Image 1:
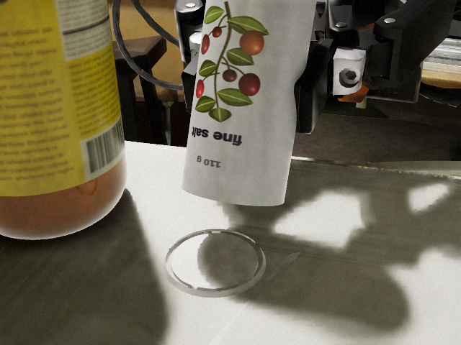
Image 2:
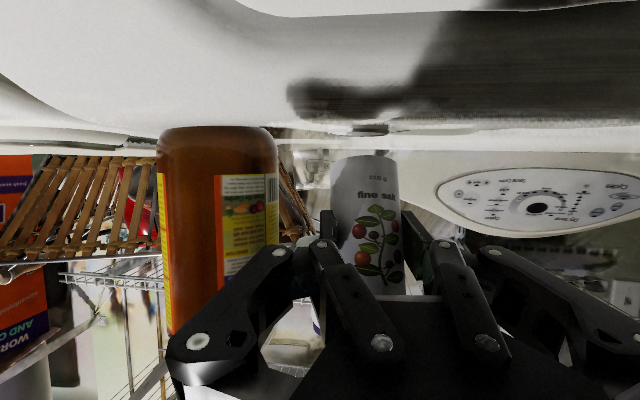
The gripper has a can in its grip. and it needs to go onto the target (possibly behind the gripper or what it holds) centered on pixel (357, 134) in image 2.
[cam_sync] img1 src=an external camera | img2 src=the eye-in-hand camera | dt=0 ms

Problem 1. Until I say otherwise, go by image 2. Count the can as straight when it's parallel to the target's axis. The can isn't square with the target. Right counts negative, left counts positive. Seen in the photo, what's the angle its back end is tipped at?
-4°
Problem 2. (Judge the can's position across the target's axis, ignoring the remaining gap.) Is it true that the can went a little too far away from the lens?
No
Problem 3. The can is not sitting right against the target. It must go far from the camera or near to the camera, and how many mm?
Far from the camera, by 14.1 mm.
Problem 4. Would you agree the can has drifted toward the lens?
Yes
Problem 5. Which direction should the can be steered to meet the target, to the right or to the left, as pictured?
It should be steered to the left.
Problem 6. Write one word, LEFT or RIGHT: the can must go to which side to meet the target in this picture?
LEFT
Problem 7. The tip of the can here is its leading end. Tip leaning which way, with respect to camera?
Away from the camera.
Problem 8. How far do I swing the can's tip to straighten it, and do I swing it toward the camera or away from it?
23°, toward the camera
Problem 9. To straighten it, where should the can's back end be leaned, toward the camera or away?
It should be leaned away from the camera.
